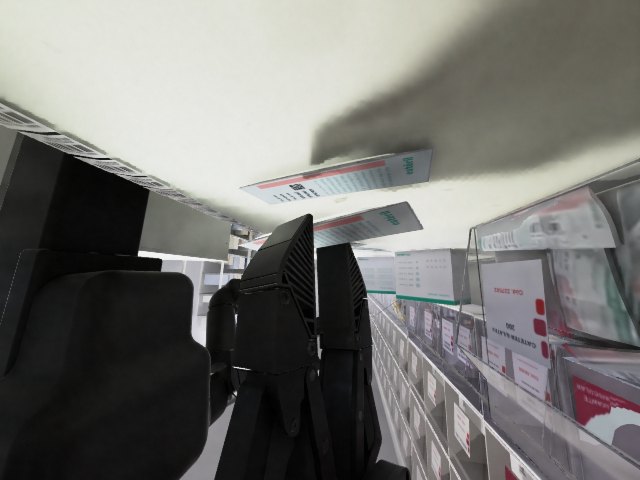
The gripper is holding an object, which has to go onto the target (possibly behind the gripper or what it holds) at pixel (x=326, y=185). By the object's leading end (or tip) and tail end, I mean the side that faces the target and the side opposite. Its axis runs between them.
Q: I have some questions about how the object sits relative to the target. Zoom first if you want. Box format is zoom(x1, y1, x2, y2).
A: zoom(140, 30, 490, 380)
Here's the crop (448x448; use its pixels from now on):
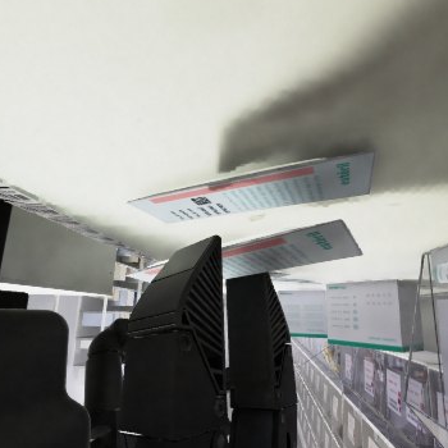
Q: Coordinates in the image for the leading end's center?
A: (225, 252)
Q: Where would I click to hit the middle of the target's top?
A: (238, 198)
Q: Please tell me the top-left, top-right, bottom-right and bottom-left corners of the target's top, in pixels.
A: (124, 202), (377, 149), (370, 194), (167, 223)
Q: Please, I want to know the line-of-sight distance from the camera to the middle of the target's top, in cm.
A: 14.0 cm
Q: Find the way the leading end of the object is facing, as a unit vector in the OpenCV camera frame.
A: [0.03, -0.95, 0.32]
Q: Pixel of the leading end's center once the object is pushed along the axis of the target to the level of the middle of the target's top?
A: (227, 202)
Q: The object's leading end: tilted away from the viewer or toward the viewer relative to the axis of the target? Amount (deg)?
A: 9° away
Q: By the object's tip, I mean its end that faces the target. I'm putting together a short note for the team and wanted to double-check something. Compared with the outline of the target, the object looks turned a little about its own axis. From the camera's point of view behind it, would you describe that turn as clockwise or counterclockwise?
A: Counterclockwise
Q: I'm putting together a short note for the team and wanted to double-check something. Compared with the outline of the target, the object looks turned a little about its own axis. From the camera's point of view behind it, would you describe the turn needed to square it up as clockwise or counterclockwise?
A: Clockwise
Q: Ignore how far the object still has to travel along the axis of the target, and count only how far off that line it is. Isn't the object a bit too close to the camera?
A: No
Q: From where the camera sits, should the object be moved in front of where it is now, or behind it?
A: in front
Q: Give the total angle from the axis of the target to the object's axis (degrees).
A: 9
